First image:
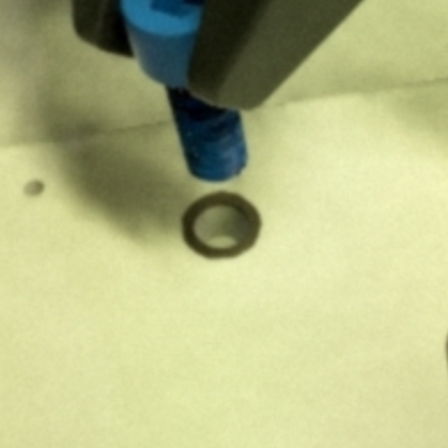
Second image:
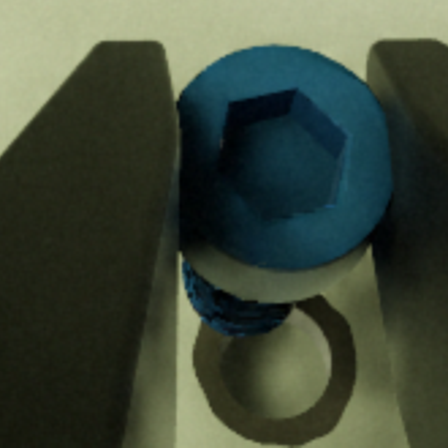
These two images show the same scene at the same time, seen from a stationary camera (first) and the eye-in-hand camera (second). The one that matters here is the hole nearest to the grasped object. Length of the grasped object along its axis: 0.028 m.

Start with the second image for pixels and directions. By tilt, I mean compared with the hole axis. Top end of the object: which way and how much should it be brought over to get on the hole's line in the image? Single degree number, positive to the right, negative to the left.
-5°
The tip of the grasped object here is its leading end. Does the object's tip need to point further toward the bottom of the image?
No
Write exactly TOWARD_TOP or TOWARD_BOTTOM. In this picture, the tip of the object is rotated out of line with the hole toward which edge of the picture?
TOWARD_BOTTOM
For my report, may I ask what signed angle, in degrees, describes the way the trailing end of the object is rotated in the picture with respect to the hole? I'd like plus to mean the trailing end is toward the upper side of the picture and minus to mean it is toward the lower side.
+4°
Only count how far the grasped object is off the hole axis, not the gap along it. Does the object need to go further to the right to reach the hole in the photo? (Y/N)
Y
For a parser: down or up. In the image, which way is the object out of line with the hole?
up
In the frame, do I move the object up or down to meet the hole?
down
